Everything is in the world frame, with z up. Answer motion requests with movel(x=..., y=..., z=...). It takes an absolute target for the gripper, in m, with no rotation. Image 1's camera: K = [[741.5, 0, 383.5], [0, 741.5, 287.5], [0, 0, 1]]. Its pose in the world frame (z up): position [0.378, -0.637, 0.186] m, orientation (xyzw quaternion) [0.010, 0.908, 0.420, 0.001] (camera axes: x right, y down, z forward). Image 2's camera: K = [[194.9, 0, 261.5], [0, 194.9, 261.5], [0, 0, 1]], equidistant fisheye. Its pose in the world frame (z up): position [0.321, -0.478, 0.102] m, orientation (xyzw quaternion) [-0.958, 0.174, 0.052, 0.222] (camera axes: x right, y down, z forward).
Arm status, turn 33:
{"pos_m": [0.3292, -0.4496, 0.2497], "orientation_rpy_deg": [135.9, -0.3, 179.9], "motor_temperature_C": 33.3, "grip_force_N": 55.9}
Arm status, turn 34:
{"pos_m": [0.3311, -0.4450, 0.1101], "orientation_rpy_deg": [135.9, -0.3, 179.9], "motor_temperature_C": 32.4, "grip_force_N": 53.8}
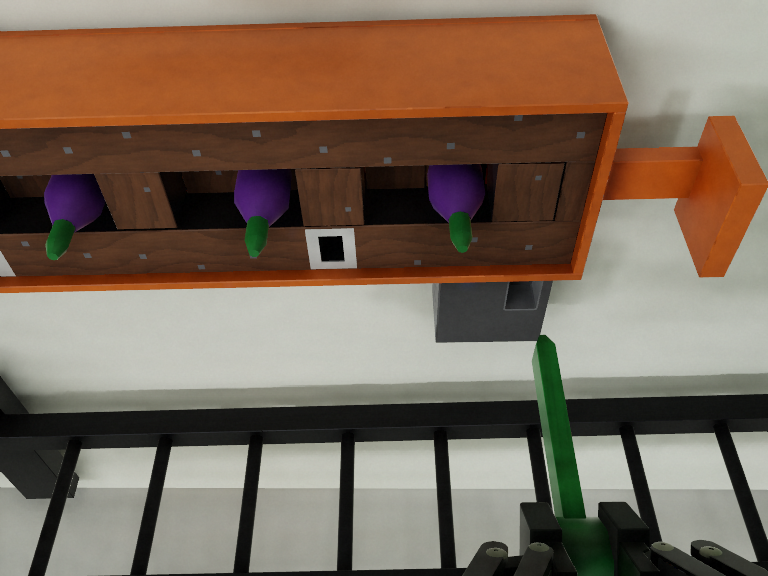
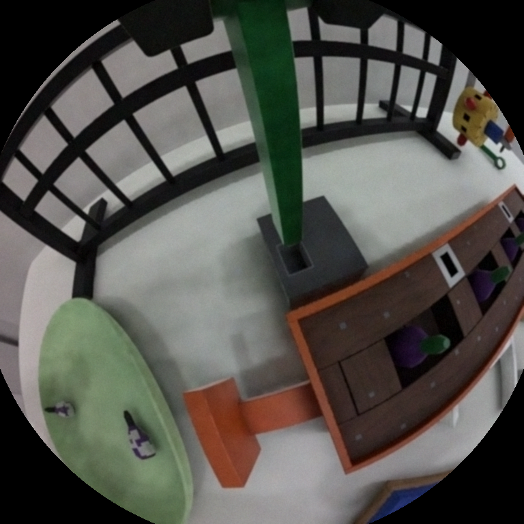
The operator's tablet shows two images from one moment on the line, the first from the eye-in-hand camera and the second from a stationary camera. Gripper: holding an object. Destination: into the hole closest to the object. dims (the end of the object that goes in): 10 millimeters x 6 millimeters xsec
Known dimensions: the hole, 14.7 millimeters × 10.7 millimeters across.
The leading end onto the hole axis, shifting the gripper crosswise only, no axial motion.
movel(x=0.3338, y=-0.4420, z=0.1101)

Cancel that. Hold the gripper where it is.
movel(x=0.3311, y=-0.4450, z=0.1101)

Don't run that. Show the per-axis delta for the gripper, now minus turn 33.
[0.0019, 0.0046, -0.1396]
